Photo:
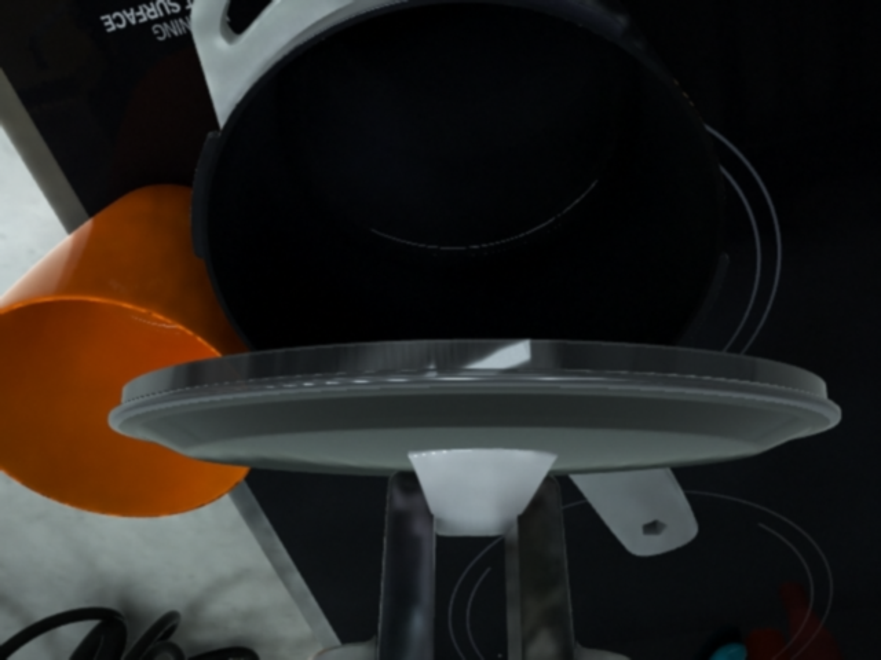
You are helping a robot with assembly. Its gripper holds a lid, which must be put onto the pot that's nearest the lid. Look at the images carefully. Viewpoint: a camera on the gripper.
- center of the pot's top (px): [461, 258]
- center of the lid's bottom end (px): [469, 407]
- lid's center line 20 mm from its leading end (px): [470, 529]
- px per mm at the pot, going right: 4.6
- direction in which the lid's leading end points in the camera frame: [0.00, -0.98, 0.22]
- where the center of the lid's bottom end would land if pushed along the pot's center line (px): [463, 234]
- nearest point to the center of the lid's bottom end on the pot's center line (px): [466, 433]

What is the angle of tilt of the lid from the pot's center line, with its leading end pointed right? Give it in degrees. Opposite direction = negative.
1

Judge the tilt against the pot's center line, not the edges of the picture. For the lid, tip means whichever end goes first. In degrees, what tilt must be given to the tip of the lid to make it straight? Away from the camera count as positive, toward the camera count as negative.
+39°

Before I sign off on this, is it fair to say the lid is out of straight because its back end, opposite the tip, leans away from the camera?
Yes

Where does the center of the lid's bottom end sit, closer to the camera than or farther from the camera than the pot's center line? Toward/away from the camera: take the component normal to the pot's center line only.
closer

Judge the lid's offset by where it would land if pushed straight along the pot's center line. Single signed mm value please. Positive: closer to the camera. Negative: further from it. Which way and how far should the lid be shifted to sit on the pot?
-6.1

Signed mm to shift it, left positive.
0.6 mm
